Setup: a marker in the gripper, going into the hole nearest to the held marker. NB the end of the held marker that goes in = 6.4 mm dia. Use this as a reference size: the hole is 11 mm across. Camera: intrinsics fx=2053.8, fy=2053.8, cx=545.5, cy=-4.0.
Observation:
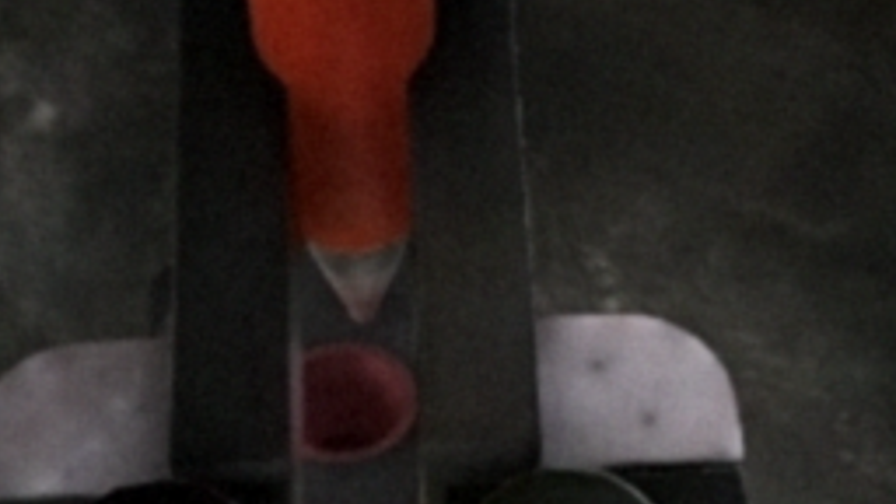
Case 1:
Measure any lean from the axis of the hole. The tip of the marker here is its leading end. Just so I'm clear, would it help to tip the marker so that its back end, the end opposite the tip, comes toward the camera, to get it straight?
No

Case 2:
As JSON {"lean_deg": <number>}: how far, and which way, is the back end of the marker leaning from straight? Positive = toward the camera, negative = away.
{"lean_deg": 16}

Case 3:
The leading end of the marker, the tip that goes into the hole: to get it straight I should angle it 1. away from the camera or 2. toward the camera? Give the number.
2

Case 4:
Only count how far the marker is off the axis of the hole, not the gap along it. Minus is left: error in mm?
2.1 mm

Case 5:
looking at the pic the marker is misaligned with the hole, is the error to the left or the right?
to the right
